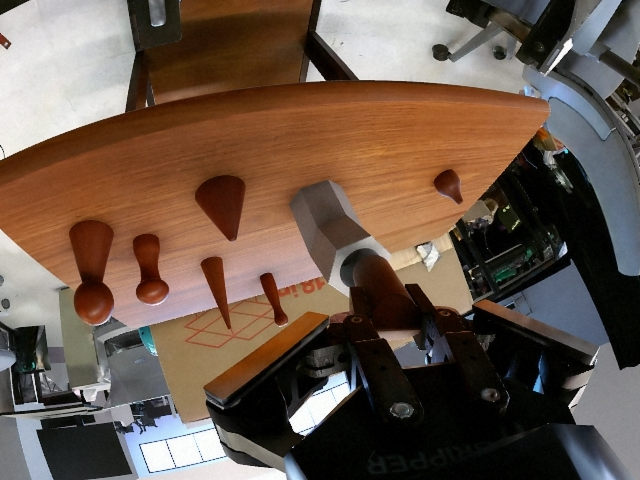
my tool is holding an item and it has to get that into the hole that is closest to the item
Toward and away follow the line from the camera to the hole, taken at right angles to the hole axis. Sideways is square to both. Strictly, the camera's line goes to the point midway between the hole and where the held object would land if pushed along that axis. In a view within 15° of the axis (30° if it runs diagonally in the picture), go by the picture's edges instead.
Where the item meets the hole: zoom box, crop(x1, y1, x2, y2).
crop(270, 190, 470, 390)
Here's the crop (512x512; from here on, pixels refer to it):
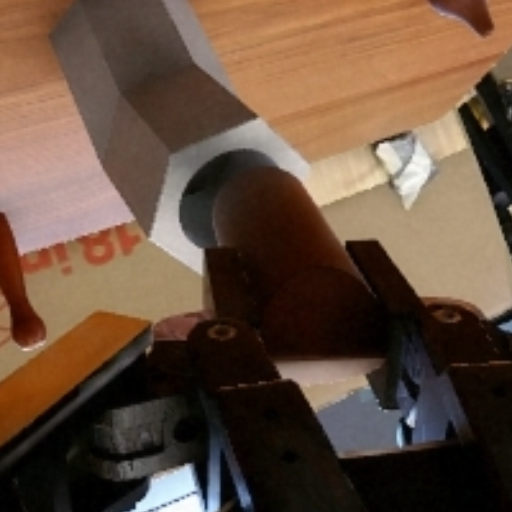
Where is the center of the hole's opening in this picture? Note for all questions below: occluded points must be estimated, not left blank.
x=232, y=201
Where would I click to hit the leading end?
x=261, y=213
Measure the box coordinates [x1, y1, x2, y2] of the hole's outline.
[178, 149, 283, 251]
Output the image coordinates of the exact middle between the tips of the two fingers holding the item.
x=289, y=284
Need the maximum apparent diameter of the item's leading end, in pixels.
100 px
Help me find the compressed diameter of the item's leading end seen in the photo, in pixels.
92 px
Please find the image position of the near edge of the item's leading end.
x=231, y=176
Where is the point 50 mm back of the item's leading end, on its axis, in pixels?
x=298, y=297
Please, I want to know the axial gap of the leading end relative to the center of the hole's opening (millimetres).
11 mm
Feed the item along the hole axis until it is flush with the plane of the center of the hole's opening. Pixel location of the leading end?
x=243, y=193
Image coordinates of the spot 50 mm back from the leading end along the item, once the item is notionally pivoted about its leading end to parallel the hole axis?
x=362, y=321
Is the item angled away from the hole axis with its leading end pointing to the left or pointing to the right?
right
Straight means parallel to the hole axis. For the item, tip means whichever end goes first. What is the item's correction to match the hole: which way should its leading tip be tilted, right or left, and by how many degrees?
Left, 8 degrees
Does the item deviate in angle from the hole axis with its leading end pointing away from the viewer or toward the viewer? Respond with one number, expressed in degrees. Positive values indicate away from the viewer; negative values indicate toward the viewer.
20
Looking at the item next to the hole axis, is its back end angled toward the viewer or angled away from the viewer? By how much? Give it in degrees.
toward, 20°
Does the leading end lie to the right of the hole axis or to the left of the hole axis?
right
